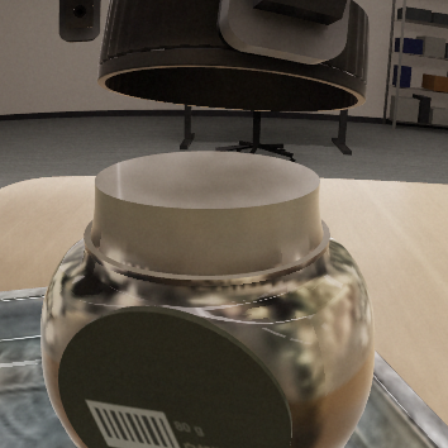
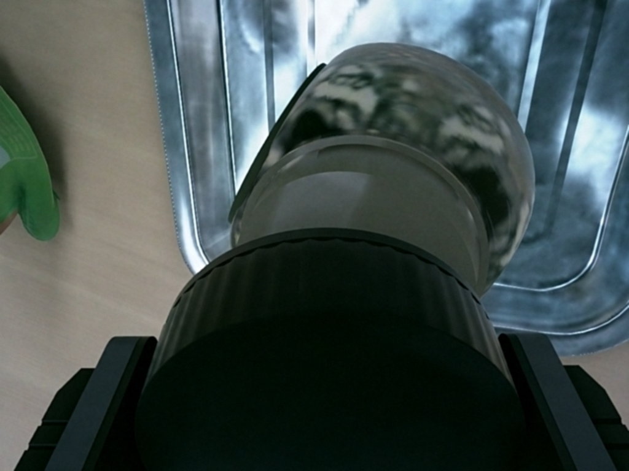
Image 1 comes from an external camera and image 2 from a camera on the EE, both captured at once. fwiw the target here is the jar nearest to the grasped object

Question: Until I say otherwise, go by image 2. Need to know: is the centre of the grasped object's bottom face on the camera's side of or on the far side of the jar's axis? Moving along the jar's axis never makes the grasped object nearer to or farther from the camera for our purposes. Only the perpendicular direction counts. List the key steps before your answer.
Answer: Image 2: leading end at (326, 363), jar at (347, 287)
Image 1: leading end at (231, 93), jar at (207, 173)
Let g be the gap along the axis, d the offset away from image 2's camera, and s the offset to the right in image 2
s ≈ 0.9 mm
In image 2 it looks 15.3 mm out along the axis: 0.55 g + 0.83 d - 0.01 s = 15.3
In image 1 it looks 19.2 mm out along the axis: 0.97 g + 0.25 s = 19.2
Solving: g = 19.6 mm, d = 5.5 mm
Answer: Far side
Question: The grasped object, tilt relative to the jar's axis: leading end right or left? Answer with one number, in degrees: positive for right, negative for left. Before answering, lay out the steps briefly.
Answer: Leading end at (326, 363)
10 mm back along its center line: (326, 405)
If it were straight, that would be at (314, 400)
The difference has a component of 13.5 px right
At about 5.64 px/mm, that's 13.5 / 5.64 = 2.4 mm
Its back end leans asin(2.4 / 10) = 14° that way, so its leading end points left
Answer: -14
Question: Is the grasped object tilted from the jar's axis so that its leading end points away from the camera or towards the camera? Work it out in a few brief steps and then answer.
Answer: Leading end at (326, 363)
10 mm back along its center line: (326, 405)
If it were straight, that would be at (314, 400)
The difference has a component of 2.3 px away from the camera
At about 4.01 px/mm, that's 2.3 / 4.01 = 0.6 mm
Its back end leans asin(0.6 / 10) = 3° that way, so its leading end points towards the camera
Answer: Towards
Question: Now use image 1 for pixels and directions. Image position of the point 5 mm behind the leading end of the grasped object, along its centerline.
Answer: (232, 73)
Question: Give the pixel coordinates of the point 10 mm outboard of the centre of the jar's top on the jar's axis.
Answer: (207, 133)
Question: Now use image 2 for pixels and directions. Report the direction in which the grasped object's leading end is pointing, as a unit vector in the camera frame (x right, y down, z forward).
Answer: [0.02, -0.54, 0.84]
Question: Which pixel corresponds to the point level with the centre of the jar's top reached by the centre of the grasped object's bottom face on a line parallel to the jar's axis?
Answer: (345, 307)
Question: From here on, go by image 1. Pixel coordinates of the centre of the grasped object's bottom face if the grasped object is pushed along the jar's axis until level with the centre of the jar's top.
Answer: (229, 172)
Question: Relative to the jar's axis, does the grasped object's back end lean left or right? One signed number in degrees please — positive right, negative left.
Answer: 3
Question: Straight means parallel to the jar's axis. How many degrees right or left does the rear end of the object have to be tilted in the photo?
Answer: 3° left.
